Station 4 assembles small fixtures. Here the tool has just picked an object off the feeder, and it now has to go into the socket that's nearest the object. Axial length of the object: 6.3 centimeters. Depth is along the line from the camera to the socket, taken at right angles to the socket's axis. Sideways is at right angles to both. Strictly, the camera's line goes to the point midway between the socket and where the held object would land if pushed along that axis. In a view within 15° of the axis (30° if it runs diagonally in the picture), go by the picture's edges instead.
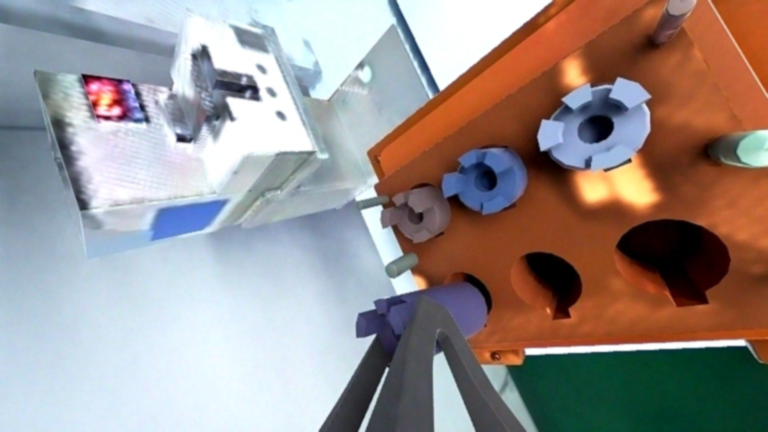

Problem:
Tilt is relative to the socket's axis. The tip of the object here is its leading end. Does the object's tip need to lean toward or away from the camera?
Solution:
It needs to lean toward the camera.

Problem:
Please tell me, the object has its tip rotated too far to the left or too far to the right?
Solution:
Too far to the right.

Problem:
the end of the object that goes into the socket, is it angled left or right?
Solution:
right

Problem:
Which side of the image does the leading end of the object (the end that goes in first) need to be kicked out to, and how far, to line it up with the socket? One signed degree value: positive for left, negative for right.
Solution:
14.4°
